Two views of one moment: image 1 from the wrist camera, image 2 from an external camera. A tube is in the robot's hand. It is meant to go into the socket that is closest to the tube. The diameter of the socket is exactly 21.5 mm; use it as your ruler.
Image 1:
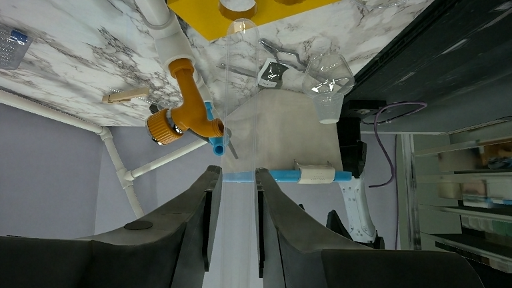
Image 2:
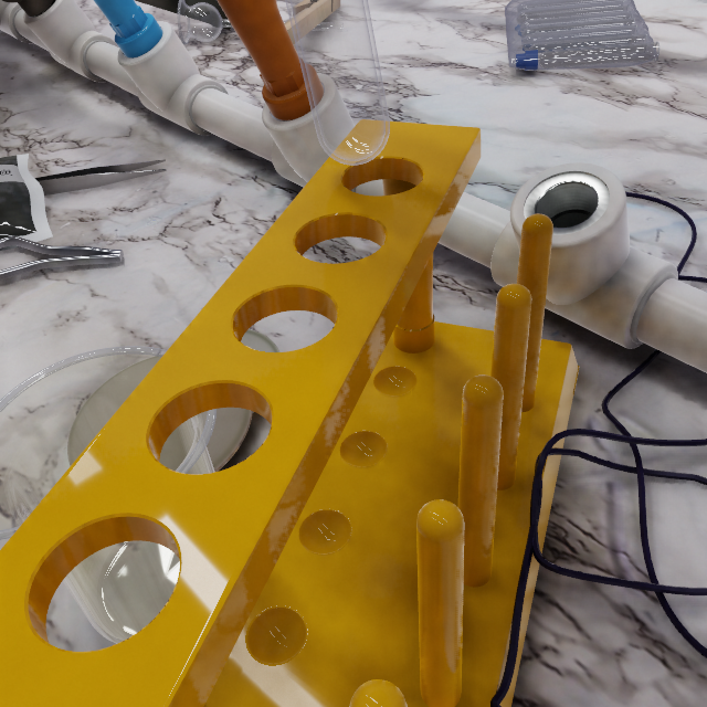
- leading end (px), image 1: x=243, y=19
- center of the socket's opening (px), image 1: x=237, y=8
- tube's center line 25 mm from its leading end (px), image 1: x=242, y=63
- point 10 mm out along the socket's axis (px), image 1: x=237, y=24
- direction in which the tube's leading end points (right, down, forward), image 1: [0.04, -1.00, -0.07]
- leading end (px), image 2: x=360, y=163
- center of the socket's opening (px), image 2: x=382, y=175
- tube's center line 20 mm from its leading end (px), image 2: x=344, y=87
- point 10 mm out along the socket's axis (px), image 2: x=380, y=140
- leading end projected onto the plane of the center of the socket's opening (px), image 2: x=361, y=174
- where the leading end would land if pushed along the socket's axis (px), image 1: x=243, y=14
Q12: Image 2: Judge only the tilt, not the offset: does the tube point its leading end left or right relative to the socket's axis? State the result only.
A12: right
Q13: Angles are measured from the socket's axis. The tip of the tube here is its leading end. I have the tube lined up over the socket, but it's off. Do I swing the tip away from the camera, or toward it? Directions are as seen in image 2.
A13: Away from the camera.
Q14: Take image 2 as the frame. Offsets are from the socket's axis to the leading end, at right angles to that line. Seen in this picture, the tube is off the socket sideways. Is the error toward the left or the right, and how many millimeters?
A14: Toward the left, 5.7 mm
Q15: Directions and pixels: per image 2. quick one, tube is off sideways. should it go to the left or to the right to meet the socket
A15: to the right
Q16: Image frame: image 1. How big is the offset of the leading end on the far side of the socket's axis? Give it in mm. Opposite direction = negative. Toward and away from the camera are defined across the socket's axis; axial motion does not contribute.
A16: +4.7
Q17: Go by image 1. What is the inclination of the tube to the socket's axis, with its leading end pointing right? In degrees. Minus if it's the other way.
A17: +1.2
